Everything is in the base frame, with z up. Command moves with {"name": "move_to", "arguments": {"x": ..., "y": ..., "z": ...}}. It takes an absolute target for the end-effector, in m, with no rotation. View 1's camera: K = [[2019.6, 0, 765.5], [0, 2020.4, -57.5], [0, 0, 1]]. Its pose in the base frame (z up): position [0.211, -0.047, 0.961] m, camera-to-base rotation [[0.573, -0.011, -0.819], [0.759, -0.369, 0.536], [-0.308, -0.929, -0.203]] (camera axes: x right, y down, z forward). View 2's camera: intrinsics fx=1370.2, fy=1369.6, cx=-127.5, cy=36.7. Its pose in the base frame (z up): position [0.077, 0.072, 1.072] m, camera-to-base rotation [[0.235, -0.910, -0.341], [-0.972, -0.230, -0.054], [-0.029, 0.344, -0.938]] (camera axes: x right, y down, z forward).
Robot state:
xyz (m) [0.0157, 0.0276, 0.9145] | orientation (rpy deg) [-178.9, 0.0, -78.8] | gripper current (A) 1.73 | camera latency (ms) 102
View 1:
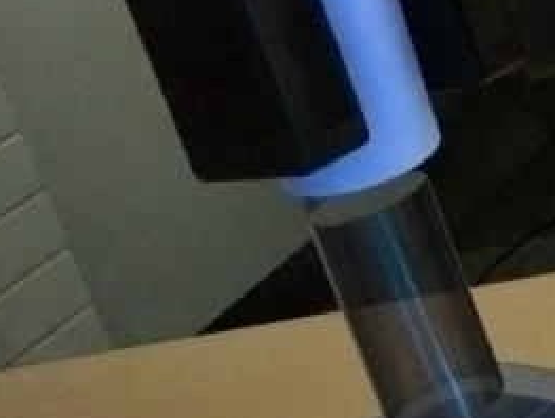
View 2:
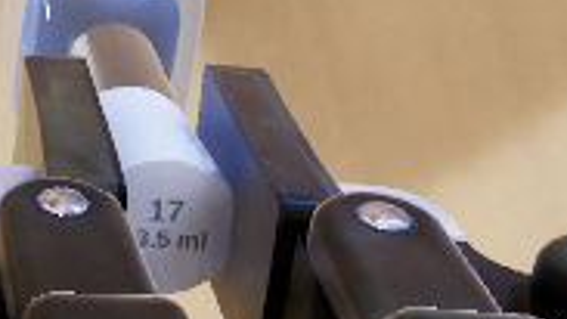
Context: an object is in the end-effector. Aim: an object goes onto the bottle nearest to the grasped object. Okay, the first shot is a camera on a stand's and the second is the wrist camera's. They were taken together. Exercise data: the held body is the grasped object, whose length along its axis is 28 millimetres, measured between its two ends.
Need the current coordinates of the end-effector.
[0.0157, 0.0276, 0.9145]

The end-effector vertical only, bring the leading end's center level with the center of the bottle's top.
{"name": "move_to", "arguments": {"x": 0.0157, "y": 0.0276, "z": 0.9111}}

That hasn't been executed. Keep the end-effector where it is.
{"name": "move_to", "arguments": {"x": 0.0157, "y": 0.0276, "z": 0.9145}}
